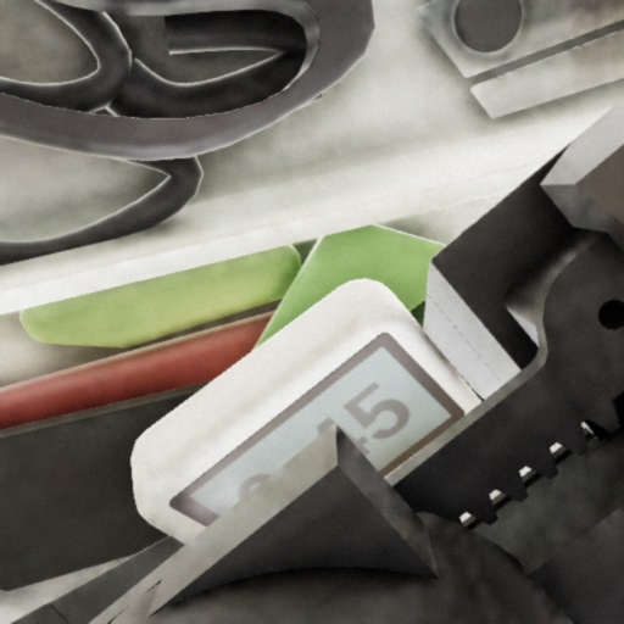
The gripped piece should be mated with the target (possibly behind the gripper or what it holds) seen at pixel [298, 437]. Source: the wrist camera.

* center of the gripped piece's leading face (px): (306, 416)
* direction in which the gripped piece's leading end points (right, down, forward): [-0.27, -0.45, 0.85]
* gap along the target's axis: 1.98 cm
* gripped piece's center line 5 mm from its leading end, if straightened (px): (309, 425)
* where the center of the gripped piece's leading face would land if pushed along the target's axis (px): (294, 388)
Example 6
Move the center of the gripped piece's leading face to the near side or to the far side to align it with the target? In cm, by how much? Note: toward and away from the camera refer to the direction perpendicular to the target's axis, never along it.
1.41 cm to the far side
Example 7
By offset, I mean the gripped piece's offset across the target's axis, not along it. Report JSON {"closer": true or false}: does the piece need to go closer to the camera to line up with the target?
{"closer": false}
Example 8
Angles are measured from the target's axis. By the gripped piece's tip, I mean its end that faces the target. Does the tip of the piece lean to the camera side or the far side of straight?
It leans to the camera side, by 14°.
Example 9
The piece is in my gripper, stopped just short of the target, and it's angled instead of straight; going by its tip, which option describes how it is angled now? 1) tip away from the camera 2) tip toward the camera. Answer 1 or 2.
2
